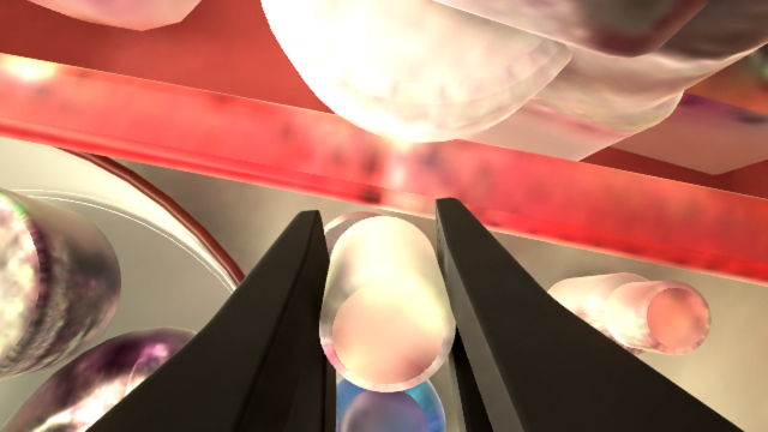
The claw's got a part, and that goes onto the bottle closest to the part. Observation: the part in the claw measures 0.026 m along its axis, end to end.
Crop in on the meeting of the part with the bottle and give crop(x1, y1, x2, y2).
crop(200, 120, 480, 400)
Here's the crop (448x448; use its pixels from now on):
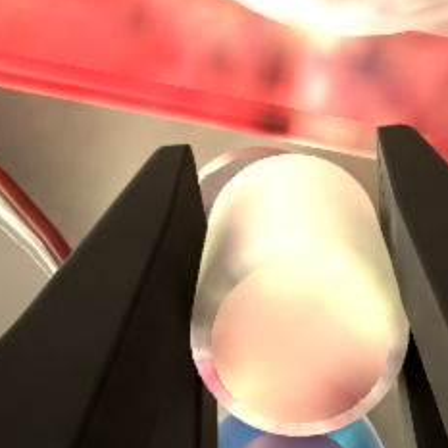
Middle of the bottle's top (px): [249, 215]
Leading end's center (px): [292, 232]
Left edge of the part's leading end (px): [207, 233]
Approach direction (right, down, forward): [0.00, 0.12, 0.99]
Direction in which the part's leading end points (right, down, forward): [-0.02, -0.25, 0.97]
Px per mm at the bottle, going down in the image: 9.6
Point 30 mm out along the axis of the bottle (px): [232, 190]
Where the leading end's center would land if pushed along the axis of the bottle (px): [292, 235]
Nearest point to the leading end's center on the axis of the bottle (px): [246, 212]

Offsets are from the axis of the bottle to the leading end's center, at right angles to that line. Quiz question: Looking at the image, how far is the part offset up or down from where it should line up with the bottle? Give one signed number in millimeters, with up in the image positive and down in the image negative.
-2.0 mm

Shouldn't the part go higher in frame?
Yes

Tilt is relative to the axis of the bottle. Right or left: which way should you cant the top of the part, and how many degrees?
Left, 1.5 degrees

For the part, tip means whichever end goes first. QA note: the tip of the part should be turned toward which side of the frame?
Right

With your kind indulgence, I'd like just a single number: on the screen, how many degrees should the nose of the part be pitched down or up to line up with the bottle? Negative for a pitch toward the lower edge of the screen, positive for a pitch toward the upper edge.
-21.4°
